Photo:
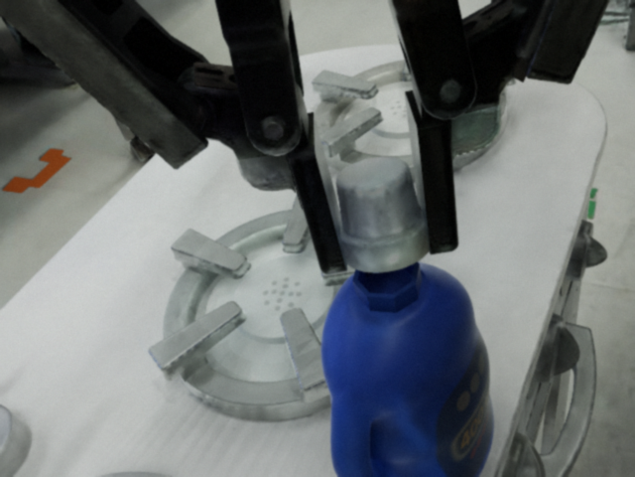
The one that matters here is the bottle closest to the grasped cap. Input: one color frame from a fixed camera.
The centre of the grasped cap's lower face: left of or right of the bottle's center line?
right
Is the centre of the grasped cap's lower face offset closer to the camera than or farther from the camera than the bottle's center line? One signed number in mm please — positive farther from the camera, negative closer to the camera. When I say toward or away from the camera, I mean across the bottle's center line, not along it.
-1.1
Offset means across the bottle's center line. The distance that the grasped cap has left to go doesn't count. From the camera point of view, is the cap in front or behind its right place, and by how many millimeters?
In front, 1.1 mm
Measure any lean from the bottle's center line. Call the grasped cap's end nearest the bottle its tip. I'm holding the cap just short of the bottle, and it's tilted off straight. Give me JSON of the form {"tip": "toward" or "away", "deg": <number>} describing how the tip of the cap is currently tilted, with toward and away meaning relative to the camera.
{"tip": "toward", "deg": 14}
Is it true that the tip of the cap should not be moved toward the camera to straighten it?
Yes
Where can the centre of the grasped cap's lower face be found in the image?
(387, 248)
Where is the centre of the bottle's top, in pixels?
(385, 271)
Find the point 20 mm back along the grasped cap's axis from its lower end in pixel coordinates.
(373, 183)
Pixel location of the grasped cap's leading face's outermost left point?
(343, 257)
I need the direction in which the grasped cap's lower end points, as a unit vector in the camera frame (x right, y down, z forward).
[0.23, 0.85, 0.48]
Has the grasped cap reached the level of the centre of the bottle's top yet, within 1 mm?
no
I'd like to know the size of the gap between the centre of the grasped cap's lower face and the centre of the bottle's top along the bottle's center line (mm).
10.2 mm
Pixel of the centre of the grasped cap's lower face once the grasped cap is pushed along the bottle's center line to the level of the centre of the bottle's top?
(392, 273)
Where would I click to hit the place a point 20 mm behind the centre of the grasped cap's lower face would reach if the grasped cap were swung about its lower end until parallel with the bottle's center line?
(376, 194)
